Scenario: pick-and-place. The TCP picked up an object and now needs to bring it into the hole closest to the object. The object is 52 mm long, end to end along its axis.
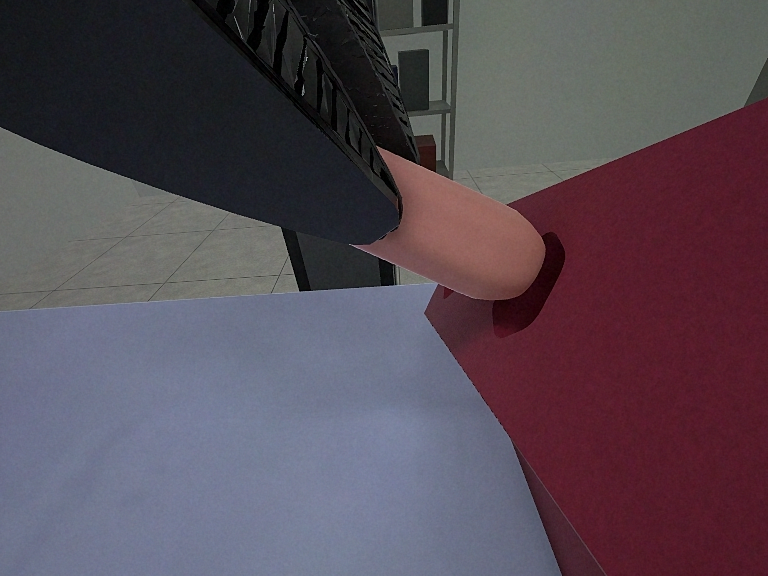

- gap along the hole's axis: 2 mm
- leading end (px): [526, 269]
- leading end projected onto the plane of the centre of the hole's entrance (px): [534, 273]
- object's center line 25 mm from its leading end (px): [422, 222]
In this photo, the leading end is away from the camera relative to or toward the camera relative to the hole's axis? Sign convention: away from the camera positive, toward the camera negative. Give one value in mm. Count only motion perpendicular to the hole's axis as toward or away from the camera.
-2
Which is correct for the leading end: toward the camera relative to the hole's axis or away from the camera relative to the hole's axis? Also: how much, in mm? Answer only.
toward, 2 mm
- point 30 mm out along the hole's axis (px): [402, 228]
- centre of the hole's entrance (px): [523, 285]
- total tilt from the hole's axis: 1.2 deg
